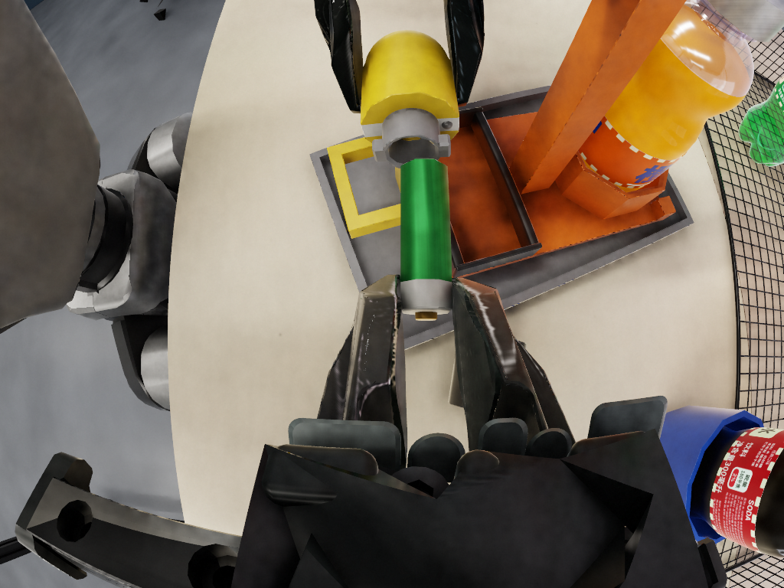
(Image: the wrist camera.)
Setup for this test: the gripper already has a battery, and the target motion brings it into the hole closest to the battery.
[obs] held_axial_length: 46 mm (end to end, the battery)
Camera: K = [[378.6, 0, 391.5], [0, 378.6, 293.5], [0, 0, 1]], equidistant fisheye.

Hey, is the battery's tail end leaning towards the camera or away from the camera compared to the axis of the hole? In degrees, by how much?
Away, 6°

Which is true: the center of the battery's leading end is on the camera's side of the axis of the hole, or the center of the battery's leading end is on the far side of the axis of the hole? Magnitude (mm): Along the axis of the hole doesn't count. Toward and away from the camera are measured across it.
Camera's side, 6.6 mm

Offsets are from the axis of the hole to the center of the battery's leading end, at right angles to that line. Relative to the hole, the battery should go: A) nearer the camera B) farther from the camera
B

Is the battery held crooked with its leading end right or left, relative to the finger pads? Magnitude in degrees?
0°

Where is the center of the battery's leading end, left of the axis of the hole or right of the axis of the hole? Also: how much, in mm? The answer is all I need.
Right, 3.4 mm

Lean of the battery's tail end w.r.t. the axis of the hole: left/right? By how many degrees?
Left, 2°

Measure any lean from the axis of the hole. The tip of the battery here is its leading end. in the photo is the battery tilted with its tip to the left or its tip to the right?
right
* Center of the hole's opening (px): (411, 153)
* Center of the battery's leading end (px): (423, 168)
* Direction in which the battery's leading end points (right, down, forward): [0.01, -0.99, 0.16]
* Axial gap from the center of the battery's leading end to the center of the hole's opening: 10.7 mm
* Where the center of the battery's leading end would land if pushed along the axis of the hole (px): (421, 141)
